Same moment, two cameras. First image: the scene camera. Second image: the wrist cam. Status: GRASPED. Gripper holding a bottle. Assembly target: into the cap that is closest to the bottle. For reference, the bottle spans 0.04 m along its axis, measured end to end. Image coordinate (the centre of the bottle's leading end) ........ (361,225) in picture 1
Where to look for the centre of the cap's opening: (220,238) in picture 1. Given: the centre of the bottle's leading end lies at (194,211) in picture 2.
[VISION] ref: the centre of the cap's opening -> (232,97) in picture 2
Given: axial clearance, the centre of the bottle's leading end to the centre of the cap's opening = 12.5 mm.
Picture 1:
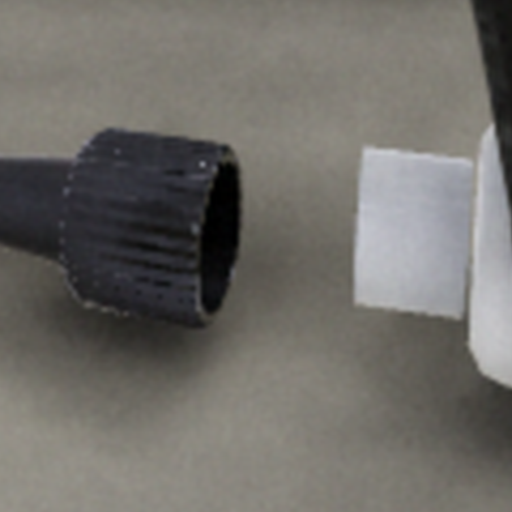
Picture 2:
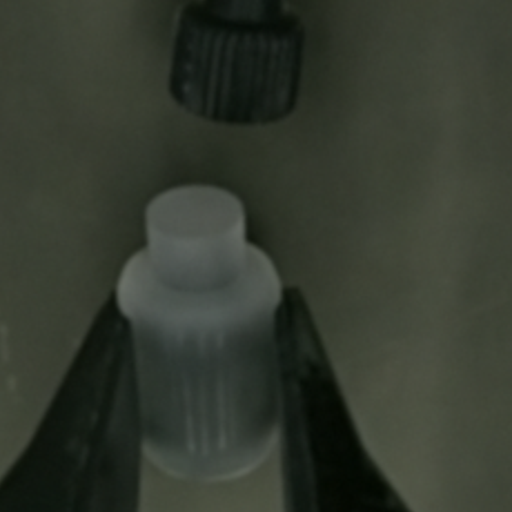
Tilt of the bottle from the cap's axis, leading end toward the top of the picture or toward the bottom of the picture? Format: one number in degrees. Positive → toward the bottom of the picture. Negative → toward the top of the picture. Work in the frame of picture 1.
+4.8
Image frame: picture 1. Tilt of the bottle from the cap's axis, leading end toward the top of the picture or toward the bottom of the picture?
Down
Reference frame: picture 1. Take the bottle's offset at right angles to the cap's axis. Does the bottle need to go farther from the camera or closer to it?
Farther from the camera, by 7 mm.
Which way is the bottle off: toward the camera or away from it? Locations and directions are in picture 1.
Toward the camera, 7 mm.
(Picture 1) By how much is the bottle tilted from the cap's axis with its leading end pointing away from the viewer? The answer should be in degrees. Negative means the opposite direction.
-6.2
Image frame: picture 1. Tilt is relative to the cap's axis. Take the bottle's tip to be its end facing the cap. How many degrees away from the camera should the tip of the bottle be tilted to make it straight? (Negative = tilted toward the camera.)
6.2°
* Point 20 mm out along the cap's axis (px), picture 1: (459,288)
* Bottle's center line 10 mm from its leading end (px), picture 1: (490,243)
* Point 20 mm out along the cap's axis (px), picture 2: (215,232)
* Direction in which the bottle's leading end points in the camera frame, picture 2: [-0.03, -0.91, -0.40]
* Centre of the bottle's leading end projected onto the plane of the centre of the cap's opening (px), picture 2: (204,121)
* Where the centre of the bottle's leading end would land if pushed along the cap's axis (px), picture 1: (204,195)
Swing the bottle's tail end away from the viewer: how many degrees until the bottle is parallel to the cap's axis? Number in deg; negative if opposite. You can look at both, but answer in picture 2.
-0.8
